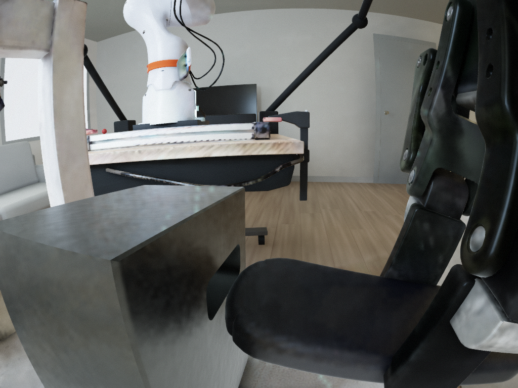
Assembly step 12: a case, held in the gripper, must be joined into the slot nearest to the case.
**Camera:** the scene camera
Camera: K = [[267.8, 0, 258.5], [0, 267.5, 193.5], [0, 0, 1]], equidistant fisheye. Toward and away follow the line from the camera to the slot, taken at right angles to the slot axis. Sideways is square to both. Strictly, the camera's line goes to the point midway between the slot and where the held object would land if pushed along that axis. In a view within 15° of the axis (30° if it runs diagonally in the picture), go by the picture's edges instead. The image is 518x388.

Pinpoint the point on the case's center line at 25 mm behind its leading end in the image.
[309, 312]
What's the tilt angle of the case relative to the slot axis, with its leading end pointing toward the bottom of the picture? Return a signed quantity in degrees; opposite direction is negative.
-10
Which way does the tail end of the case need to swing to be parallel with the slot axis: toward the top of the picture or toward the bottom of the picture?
Up
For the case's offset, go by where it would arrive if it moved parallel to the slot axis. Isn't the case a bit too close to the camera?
Yes
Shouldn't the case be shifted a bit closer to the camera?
No
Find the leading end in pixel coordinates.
[231, 292]
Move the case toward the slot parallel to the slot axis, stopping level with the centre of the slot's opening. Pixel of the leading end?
[219, 291]
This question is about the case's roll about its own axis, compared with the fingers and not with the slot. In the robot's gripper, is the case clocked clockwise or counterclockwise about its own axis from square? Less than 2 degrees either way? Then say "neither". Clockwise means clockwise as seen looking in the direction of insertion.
Counterclockwise
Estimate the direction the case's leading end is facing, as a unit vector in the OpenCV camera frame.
[-0.96, -0.19, 0.22]
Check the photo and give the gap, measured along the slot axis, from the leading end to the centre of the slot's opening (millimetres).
4.1
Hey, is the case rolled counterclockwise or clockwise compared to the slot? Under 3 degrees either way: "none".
Counterclockwise
